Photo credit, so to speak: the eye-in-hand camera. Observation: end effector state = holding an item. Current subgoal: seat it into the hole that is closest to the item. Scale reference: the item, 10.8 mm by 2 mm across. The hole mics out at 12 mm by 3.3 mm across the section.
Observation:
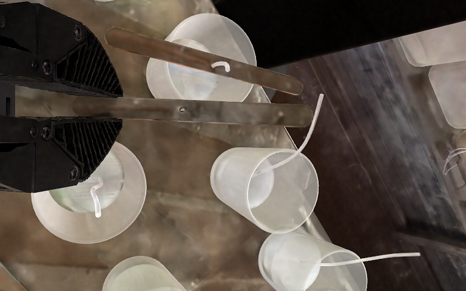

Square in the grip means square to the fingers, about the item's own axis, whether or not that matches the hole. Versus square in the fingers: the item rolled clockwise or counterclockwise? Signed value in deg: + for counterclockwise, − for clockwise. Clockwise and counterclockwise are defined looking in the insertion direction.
-11

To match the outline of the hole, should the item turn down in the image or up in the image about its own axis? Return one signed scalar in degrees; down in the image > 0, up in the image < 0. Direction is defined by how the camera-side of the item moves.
11

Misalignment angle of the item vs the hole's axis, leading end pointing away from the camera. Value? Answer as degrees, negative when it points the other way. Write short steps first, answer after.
If it were straight, the item would be seen about 61° from end-on
It's seen about 60° from end-on
Its back end leans 61 - 60 = 1° towards the camera, so its leading end points away from the camera
=> 1

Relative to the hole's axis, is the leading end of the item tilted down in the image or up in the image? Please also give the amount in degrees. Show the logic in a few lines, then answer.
Leading end at (72, 105)
50 mm back along its center line: (169, 110)
If it were straight, that would be at (169, 108)
The difference has a component of 1.8 px down in the image
At about 2.04 px/mm, that's 1.8 / 2.04 = 0.9 mm
Its back end leans asin(0.9 / 50) = 1° that way, so its leading end points up in the image
=> Up, 1°

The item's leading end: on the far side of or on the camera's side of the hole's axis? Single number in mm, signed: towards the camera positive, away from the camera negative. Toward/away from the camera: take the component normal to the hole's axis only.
-0.4

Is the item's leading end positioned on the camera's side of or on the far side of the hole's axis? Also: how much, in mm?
Far side, 0.4 mm

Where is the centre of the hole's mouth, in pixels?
(8, 108)

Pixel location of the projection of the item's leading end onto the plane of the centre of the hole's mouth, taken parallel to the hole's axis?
(8, 104)

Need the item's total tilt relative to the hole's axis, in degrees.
1°
